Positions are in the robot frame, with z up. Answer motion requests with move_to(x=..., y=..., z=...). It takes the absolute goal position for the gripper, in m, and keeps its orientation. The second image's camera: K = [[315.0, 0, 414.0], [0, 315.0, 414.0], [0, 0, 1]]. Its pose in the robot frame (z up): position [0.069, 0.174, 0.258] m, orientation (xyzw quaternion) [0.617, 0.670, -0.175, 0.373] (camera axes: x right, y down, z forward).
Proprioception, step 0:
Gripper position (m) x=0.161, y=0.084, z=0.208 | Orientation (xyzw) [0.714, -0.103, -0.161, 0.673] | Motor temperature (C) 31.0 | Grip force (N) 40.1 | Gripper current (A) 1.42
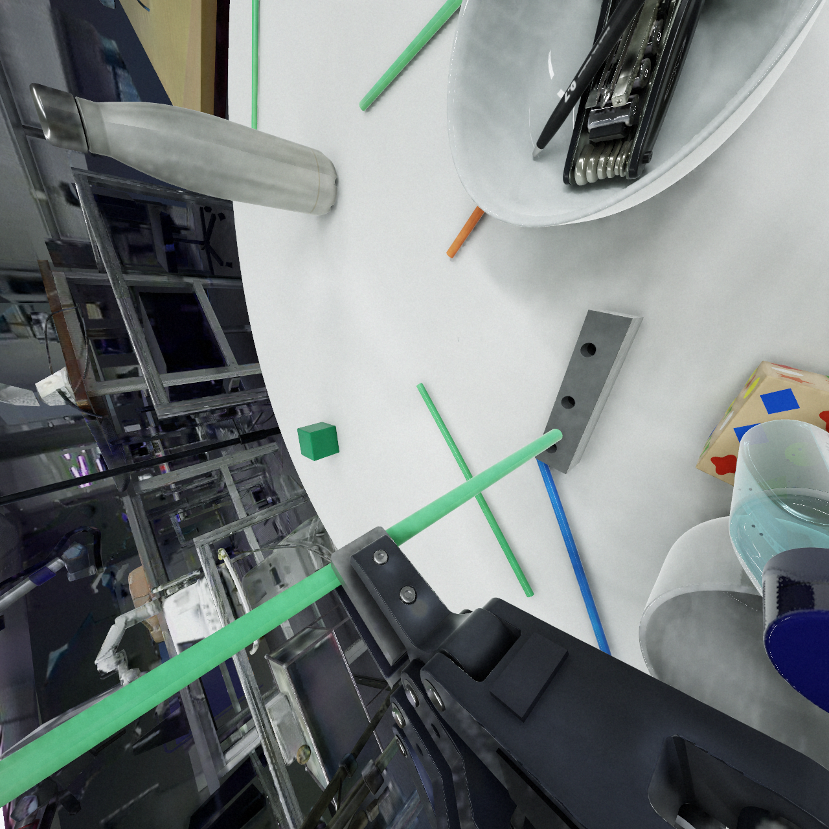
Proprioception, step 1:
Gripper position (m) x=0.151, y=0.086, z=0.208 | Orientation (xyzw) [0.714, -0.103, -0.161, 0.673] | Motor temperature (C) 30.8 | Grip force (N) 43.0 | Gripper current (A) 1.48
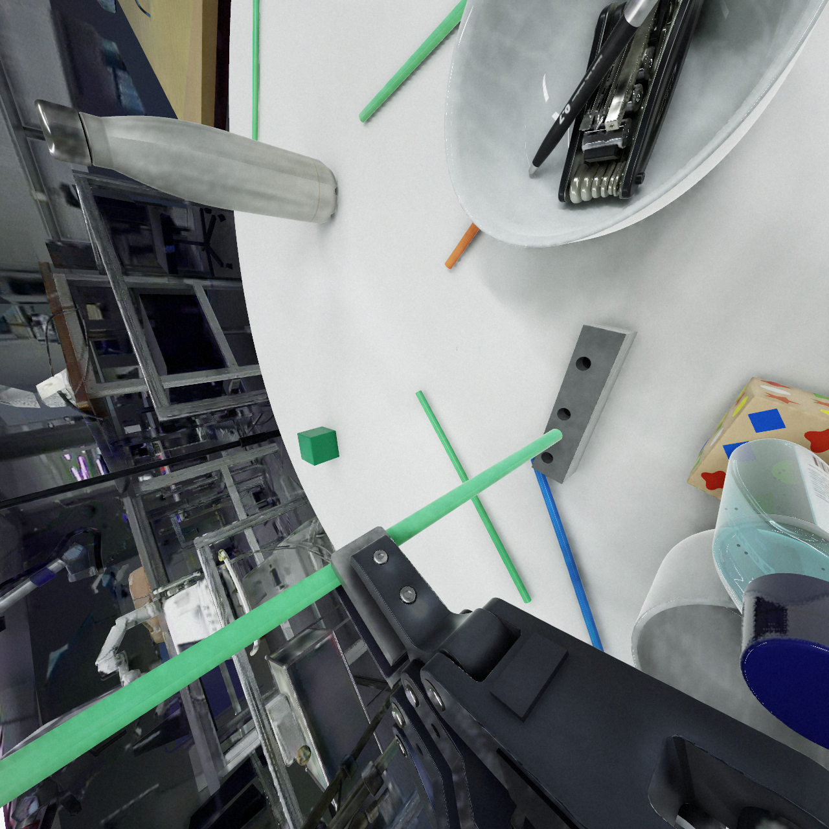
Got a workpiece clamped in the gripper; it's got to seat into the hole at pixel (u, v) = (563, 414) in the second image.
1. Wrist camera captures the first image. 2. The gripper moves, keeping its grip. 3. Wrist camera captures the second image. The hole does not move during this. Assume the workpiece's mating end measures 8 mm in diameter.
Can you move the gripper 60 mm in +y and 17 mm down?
move_to(x=0.151, y=0.146, z=0.191)
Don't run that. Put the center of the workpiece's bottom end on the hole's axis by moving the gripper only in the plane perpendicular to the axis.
move_to(x=0.147, y=0.077, z=0.208)
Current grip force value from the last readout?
43.0 N
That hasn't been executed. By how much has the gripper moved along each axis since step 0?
x=-0.010, y=0.002, z=0.000
